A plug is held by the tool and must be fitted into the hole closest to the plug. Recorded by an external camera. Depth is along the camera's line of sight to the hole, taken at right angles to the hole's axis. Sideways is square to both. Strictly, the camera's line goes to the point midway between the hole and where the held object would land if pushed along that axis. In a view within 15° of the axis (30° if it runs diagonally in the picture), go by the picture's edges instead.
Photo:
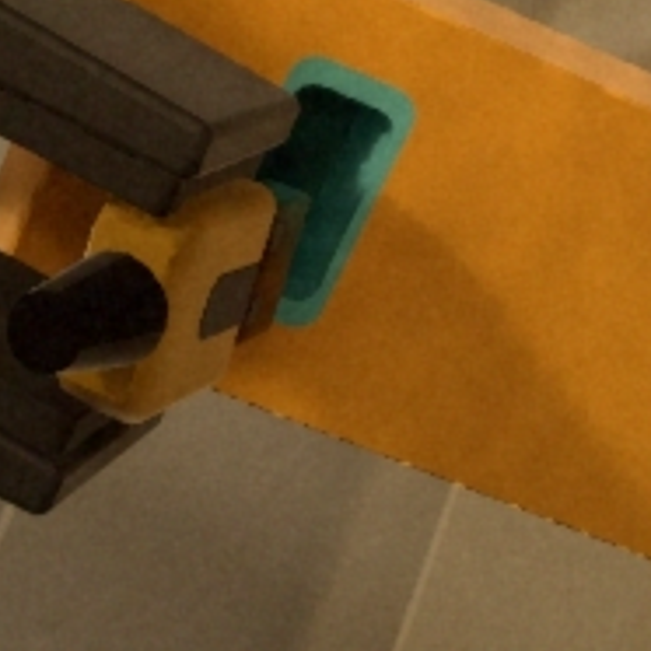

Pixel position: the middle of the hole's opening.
(305, 194)
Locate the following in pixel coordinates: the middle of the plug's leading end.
(266, 254)
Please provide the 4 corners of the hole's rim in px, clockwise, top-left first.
(301, 76), (401, 118), (309, 308), (210, 268)
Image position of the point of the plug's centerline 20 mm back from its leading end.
(169, 288)
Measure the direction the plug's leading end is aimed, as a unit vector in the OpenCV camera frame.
[0.38, 0.00, 0.93]
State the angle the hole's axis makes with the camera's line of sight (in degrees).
20
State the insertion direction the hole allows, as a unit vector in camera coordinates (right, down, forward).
[-0.10, -0.21, 0.97]
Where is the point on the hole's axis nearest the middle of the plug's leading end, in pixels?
(311, 205)
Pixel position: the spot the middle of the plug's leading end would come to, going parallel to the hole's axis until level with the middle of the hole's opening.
(262, 241)
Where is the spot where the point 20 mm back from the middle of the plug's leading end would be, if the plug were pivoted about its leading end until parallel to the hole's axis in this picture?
(303, 351)
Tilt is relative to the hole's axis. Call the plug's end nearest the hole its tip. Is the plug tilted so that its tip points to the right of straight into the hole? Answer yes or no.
yes
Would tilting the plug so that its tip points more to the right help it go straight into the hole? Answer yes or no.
no
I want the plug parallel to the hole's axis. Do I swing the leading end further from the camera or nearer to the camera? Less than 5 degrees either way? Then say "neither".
nearer
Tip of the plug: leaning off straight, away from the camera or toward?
Away
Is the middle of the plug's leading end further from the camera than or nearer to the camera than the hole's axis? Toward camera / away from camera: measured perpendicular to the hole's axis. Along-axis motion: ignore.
further
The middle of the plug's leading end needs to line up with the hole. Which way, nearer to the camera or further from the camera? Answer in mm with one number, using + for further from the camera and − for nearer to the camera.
-2.3
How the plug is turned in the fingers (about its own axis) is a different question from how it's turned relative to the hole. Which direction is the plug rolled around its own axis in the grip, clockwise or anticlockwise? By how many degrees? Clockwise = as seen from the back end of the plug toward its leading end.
7 degrees anticlockwise
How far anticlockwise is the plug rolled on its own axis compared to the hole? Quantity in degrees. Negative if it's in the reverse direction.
8
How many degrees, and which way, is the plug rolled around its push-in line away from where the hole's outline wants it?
8° counterclockwise.
